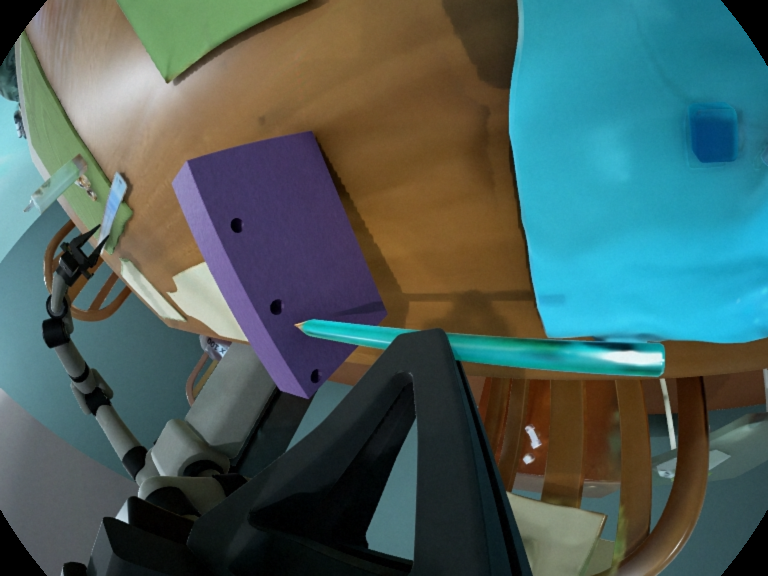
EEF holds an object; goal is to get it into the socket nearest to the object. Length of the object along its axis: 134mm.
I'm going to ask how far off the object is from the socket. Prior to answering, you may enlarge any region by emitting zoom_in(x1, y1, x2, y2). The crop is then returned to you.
zoom_in(230, 270, 340, 380)
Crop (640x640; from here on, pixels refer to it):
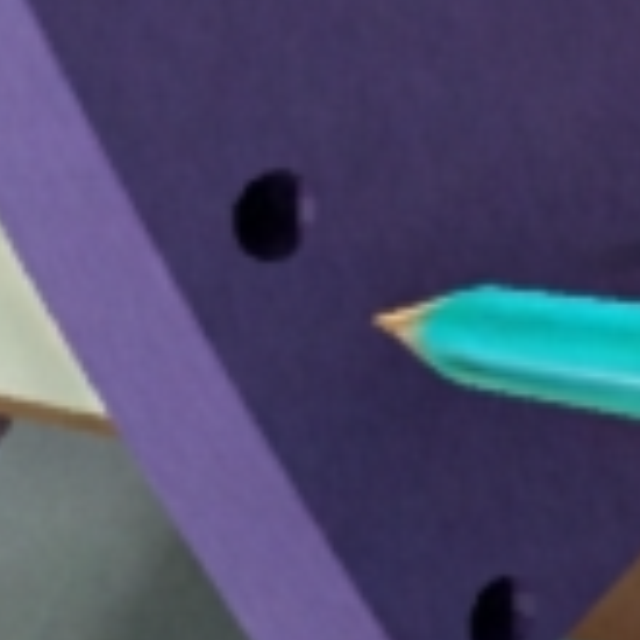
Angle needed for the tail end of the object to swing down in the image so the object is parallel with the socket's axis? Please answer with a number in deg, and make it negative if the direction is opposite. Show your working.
Leading end at [377, 319]
20 mm back along its center line: [524, 342]
If it were straight, that would be at [542, 320]
The difference has a component of 20.8 px down in the image
At about 14.36 px/mm, that's 20.8 / 14.36 = 1.4 mm
Its tail end leans asin(1.4 / 20) = 4° that way, so its leading end points up in the image
=> -4
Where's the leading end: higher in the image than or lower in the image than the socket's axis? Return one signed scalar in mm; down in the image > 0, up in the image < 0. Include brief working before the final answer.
Leading end at [377, 319], socket at [275, 215]
Gap along the axis ≈ 9.1 mm
Pushed straight in, it lands at [314, 318]
Its miss has a component of 104.2 px down in the image
Scale that way ≈ 12.3 px/mm
Offset = 104.2 / 12.3 = 8.5 mm
=> +8.5
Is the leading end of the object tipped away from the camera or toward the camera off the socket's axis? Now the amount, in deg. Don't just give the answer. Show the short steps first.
Leading end at [377, 319]
20 mm back along its center line: [524, 342]
If it were straight, that would be at [542, 320]
The difference has a component of 17.3 px toward the camera
At about 10.94 px/mm, that's 17.3 / 10.94 = 1.6 mm
Its tail end leans asin(1.6 / 20) = 5° that way, so its leading end points away from the camera
=> Away, 5°
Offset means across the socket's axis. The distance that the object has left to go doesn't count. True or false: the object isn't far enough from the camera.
False
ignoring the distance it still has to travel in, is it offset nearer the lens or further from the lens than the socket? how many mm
further from the lens, 3.5 mm
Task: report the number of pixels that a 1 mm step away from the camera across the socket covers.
10.3
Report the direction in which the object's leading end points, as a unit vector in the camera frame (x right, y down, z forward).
[-0.74, 0.01, 0.68]
